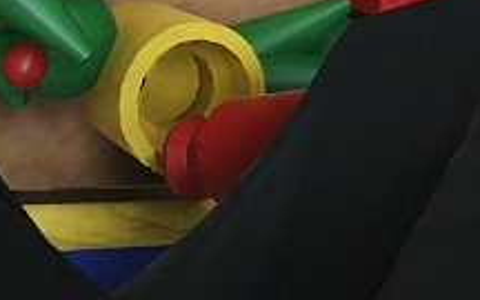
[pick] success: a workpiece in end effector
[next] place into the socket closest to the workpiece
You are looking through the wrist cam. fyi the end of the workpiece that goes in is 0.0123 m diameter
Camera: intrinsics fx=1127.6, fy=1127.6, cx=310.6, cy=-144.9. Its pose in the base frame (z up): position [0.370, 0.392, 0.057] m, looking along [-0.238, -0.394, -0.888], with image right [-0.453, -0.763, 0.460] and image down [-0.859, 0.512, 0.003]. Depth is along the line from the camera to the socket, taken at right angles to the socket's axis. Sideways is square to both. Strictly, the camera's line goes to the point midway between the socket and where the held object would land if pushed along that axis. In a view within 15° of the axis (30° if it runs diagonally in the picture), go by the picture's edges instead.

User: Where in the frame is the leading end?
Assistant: (187, 159)
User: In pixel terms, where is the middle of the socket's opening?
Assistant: (195, 100)
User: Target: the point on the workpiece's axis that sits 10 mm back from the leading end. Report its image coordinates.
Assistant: (237, 154)
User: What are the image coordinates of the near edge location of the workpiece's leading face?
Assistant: (161, 138)
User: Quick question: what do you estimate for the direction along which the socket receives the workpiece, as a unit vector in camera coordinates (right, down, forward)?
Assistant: [-0.46, 0.00, 0.89]
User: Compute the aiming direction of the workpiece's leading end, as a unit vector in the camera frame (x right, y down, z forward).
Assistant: [-0.78, 0.22, 0.59]
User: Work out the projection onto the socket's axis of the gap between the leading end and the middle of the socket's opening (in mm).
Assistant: 4.7 mm
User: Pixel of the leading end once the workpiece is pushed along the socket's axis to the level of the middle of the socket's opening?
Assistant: (176, 151)
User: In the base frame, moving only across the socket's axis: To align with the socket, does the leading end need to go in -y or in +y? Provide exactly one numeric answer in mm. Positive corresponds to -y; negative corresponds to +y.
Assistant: 6.5
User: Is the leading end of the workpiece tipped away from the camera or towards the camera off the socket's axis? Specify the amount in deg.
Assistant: Towards, 14.6 degrees
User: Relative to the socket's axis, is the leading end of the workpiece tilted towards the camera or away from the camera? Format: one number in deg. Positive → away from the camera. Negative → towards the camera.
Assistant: -14.6
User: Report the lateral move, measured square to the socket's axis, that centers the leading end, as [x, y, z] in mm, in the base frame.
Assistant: [4.8, -6.5, 0.0]
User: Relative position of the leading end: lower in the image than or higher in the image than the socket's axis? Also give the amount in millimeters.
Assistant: Lower, 7.9 mm
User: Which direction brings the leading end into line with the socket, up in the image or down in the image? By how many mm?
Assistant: Up, 7.9 mm
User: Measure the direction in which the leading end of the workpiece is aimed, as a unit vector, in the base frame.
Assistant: [0.03, 0.47, -0.88]
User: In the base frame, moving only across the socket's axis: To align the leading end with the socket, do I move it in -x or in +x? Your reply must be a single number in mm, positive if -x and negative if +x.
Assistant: -4.8
